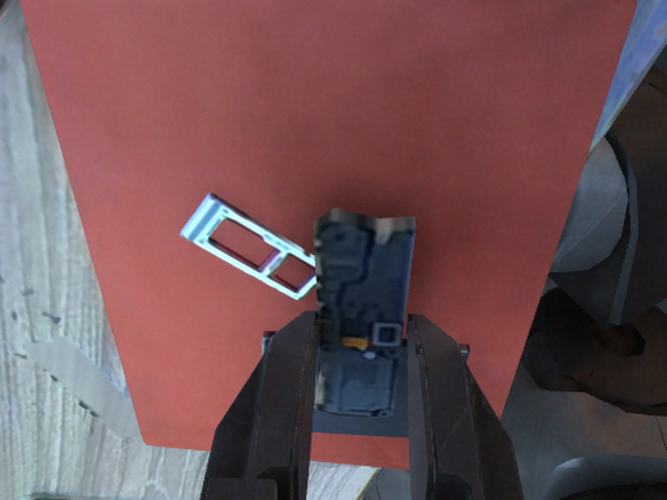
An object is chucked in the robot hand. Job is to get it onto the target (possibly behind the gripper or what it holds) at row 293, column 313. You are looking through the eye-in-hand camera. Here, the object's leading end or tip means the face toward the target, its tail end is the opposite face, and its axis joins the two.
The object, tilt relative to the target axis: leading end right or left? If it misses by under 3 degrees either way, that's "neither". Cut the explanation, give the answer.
neither

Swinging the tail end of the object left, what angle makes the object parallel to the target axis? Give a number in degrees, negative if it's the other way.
1

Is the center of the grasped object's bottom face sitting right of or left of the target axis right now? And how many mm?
Right, 12 mm

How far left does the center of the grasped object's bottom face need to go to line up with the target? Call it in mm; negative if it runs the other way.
12

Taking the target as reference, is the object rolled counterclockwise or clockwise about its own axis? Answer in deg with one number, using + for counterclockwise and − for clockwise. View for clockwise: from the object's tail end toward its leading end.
1

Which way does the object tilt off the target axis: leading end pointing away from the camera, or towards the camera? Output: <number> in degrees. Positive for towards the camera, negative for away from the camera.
0

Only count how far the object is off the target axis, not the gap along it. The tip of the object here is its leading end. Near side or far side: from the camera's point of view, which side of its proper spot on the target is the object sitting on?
Near side

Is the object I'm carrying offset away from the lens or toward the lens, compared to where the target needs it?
It's offset toward the lens.
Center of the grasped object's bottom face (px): [358, 322]
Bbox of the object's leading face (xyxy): [314, 208, 412, 406]
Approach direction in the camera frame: [0.08, -0.64, 0.76]
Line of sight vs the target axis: 44 degrees
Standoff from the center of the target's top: 14 mm
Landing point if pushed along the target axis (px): [361, 282]
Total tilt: 1 degree
